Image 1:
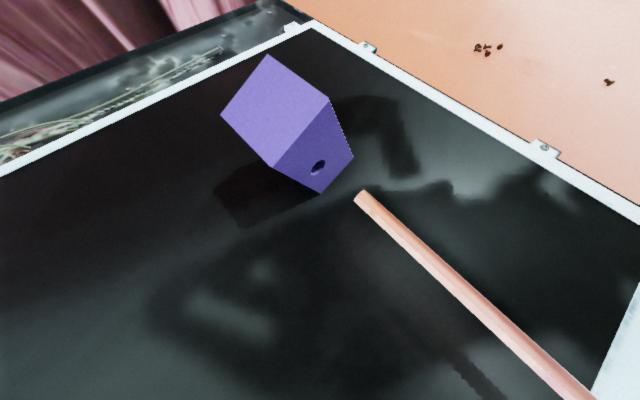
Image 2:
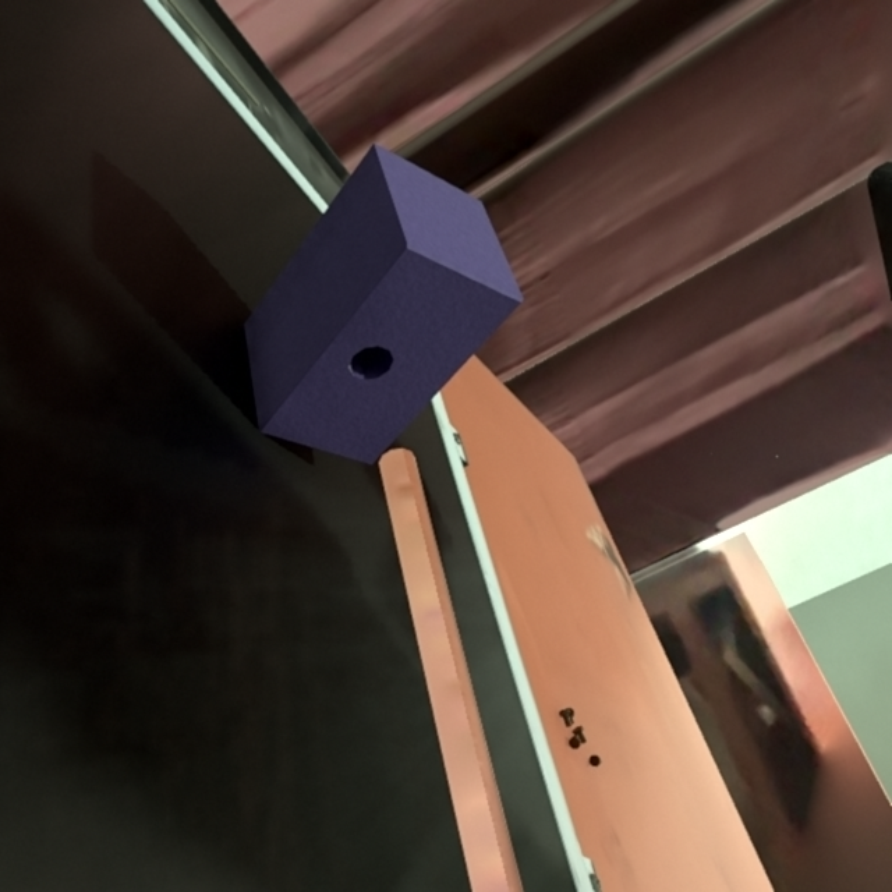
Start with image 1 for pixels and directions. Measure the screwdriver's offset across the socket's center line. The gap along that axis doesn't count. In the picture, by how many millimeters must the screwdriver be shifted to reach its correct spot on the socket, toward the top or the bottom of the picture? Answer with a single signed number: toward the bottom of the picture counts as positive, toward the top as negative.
+2.8 mm
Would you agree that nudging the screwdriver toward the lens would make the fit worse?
No
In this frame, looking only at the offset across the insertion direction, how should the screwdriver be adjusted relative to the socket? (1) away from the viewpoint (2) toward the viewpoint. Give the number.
2
